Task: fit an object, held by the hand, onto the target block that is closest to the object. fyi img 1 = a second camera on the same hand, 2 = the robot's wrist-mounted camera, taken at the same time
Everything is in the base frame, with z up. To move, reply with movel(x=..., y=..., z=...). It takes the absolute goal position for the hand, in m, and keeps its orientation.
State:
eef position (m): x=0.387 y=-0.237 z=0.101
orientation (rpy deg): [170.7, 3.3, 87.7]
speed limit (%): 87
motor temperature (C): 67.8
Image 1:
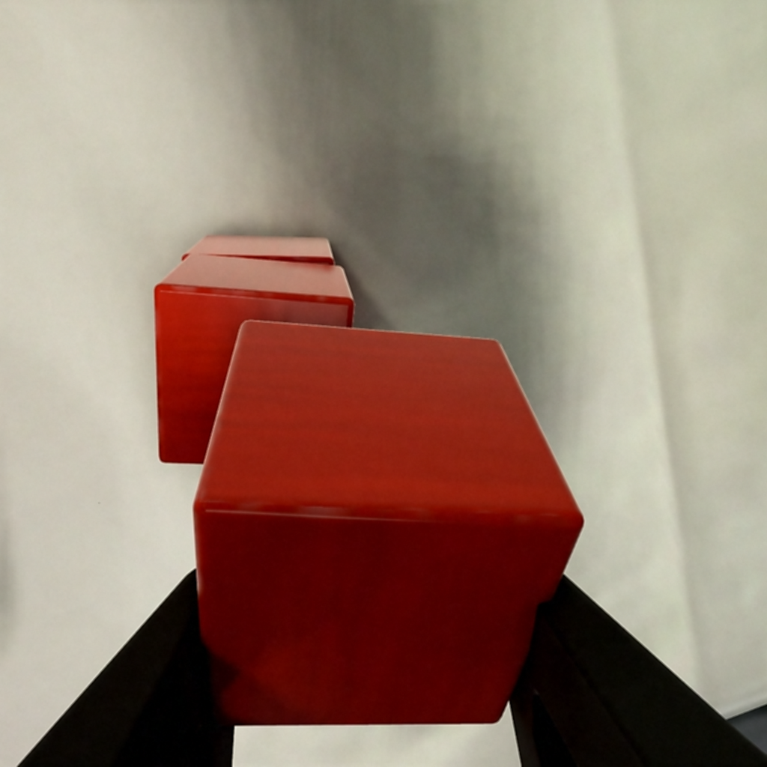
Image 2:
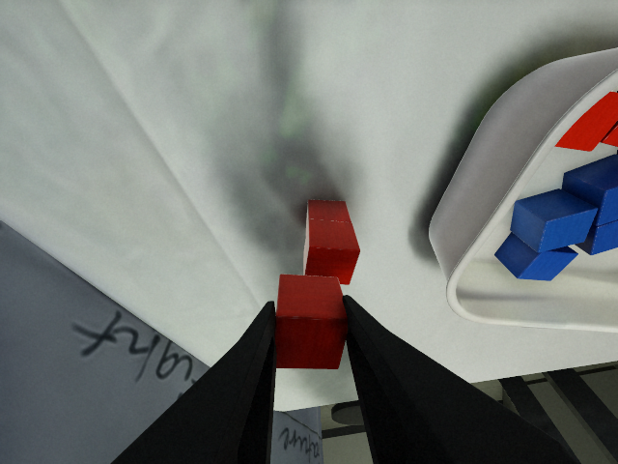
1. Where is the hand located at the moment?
x=0.387 y=-0.237 z=0.101
